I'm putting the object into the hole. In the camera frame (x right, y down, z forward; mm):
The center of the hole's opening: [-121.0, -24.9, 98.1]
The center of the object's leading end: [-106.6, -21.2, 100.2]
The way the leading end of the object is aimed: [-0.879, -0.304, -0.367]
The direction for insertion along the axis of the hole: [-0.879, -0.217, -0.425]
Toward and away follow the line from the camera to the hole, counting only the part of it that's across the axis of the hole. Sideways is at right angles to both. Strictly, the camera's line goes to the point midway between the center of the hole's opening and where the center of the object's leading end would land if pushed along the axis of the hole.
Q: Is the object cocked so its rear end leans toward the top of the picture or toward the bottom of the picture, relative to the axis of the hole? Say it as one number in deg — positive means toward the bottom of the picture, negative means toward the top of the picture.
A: 5

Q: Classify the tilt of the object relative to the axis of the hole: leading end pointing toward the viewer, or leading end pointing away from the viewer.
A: away

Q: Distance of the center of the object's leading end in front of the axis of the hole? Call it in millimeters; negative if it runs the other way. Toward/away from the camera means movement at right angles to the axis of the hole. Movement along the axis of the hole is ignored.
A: 4
